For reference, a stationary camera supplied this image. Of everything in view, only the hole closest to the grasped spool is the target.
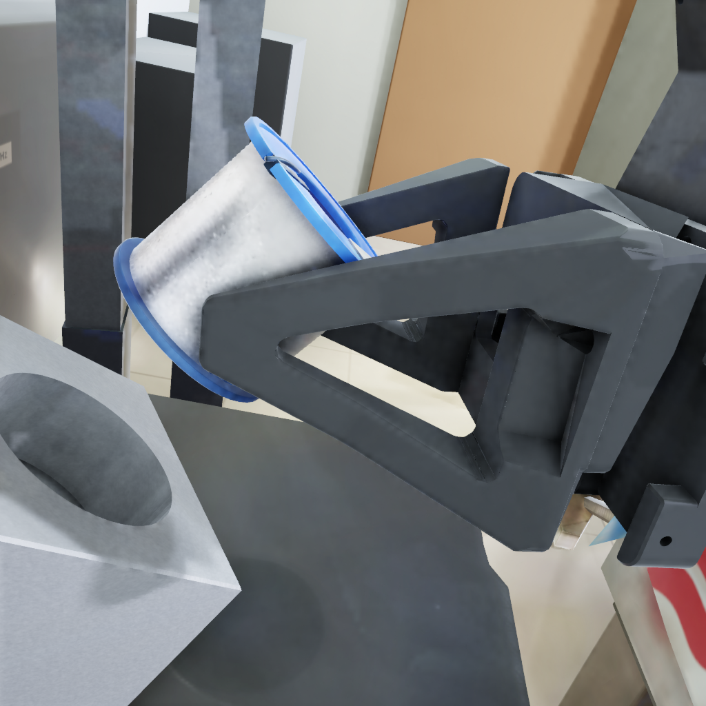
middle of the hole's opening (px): (89, 445)
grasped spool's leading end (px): (194, 321)
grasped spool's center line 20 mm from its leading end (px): (257, 268)
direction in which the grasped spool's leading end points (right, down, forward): [-0.77, 0.60, 0.21]
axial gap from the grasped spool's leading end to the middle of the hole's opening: 38.2 mm
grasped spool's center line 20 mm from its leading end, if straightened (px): (252, 260)
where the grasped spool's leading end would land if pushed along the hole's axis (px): (86, 436)
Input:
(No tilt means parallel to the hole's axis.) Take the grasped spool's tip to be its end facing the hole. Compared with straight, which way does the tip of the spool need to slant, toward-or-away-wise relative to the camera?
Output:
Toward the camera
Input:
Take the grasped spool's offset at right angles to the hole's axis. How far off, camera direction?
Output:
3.0 mm too far from the camera.
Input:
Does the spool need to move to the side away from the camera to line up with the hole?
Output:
No
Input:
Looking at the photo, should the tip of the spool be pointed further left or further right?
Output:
It should be pointed further right.
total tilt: 11°
